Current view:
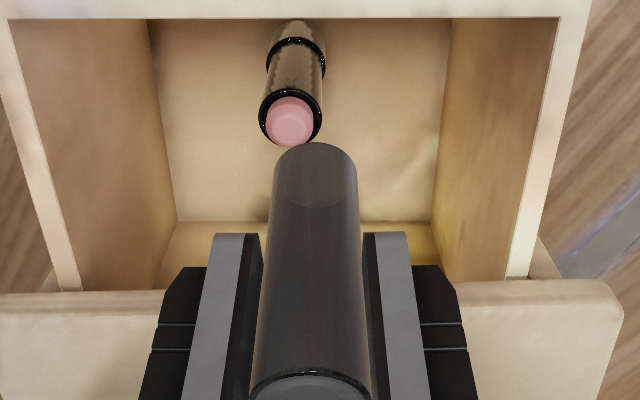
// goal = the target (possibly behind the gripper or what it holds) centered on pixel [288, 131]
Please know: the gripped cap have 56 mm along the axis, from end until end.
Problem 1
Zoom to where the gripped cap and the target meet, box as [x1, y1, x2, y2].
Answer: [190, 100, 440, 350]
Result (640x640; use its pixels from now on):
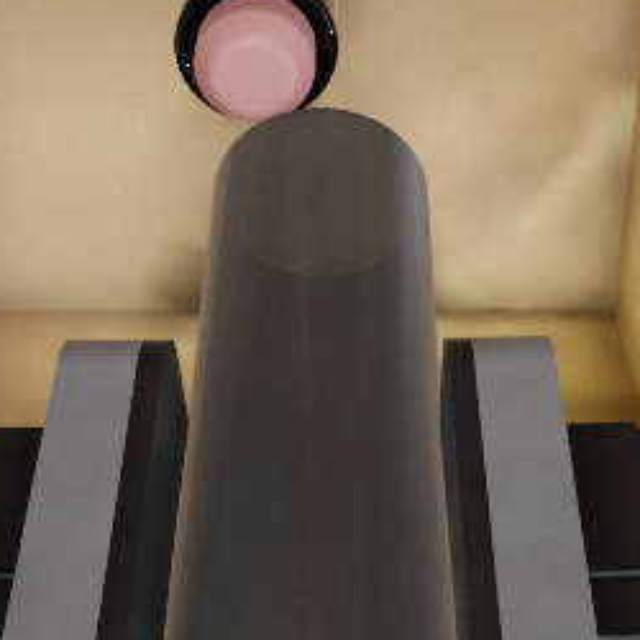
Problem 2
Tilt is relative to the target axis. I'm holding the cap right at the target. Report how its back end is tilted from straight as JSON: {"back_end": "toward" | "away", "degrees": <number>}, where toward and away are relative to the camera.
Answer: {"back_end": "away", "degrees": 7}
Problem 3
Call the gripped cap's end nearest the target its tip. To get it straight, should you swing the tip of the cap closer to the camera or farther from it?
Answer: farther
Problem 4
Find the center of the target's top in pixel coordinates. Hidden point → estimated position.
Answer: [253, 79]
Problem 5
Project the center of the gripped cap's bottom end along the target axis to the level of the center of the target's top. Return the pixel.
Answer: [320, 125]
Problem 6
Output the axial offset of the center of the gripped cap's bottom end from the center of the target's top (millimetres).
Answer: 13.7 mm
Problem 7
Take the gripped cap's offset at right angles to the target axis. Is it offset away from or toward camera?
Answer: Away
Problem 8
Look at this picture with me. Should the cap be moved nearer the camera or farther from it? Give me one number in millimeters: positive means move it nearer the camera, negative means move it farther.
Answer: +4.5 mm
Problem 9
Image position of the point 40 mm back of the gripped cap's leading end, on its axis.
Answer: [311, 562]
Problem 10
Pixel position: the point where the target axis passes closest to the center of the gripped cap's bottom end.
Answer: [247, 148]
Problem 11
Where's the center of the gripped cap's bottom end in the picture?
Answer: [320, 197]
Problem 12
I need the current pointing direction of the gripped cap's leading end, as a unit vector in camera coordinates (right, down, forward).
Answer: [0.01, -0.63, 0.78]
